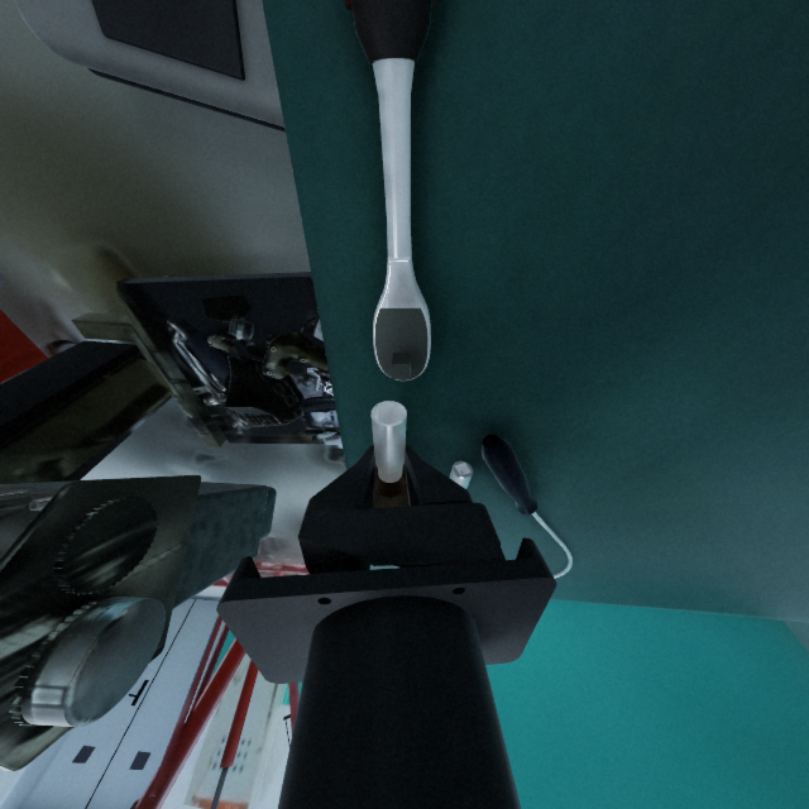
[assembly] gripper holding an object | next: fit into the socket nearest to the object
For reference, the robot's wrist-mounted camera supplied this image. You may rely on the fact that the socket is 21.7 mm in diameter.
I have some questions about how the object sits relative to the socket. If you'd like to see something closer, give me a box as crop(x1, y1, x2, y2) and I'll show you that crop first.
crop(360, 390, 490, 520)
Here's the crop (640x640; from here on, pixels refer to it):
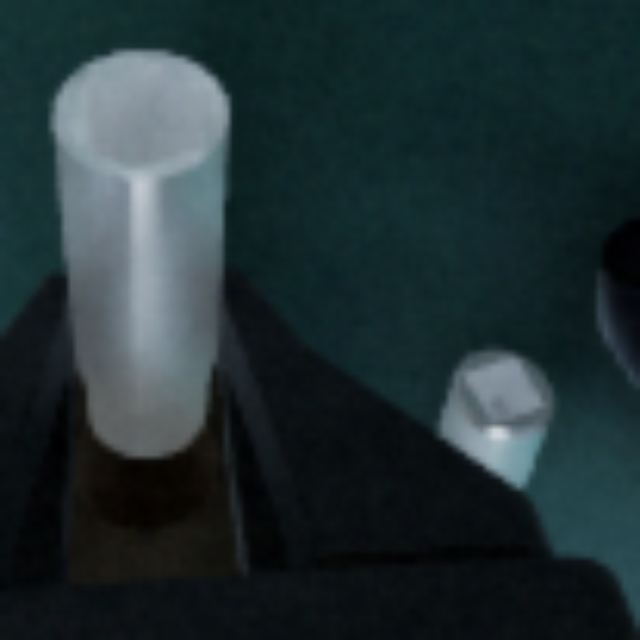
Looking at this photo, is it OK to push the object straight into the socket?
Not yet. Swing the object's back end 2 deg away from the camera, pivoting on its leading end. Move the object 8.3 mm towards the camera. Then push it straight in.
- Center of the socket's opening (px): [146, 460]
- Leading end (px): [147, 407]
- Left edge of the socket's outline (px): [71, 463]
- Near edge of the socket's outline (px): [147, 530]
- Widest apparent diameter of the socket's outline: 148 px
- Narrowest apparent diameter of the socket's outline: 133 px
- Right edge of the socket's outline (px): [220, 458]
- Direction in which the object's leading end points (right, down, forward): [-0.03, 0.71, 0.70]
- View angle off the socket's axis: 31 deg
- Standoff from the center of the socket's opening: 1.0 mm
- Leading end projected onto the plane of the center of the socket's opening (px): [147, 411]
